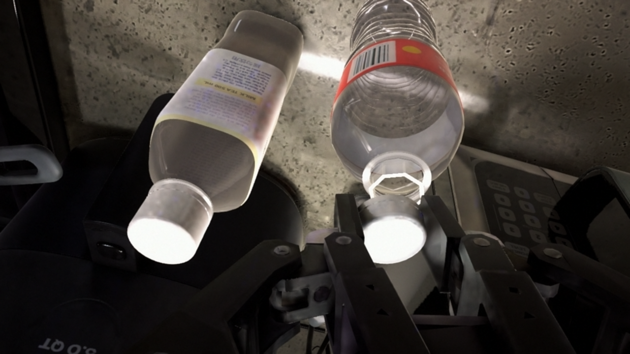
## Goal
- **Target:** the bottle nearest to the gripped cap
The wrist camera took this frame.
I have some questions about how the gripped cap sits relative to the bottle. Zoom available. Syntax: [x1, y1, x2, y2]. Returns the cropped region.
[310, 140, 450, 280]
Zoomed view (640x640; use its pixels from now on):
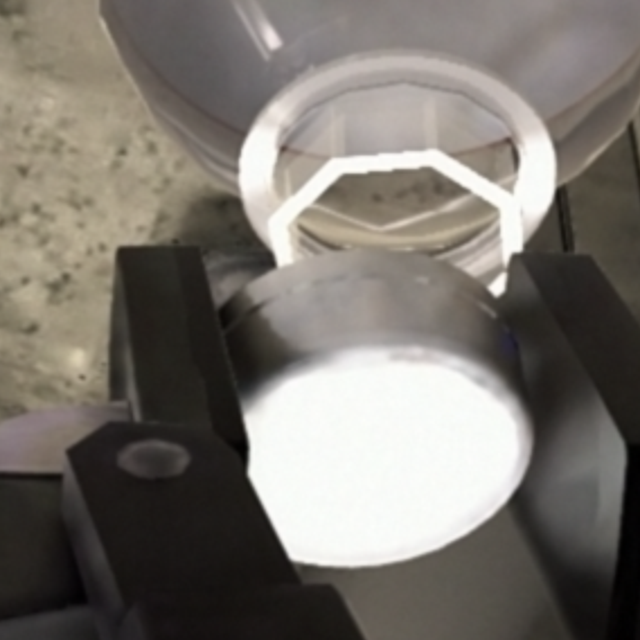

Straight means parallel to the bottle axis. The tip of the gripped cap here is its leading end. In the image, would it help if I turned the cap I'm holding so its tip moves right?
Yes

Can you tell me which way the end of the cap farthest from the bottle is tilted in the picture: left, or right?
Right

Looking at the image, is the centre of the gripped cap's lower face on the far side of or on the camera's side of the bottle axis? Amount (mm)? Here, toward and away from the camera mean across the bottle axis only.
3.9 mm to the far side

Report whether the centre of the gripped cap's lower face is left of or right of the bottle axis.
left
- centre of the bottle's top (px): (397, 249)
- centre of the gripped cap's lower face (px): (349, 367)
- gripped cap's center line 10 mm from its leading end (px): (366, 452)
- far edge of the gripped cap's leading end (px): (352, 476)
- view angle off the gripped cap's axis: 46°
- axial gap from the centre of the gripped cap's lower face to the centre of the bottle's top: 10.8 mm
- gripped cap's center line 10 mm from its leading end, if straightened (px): (349, 453)
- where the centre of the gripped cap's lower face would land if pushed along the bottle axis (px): (348, 282)
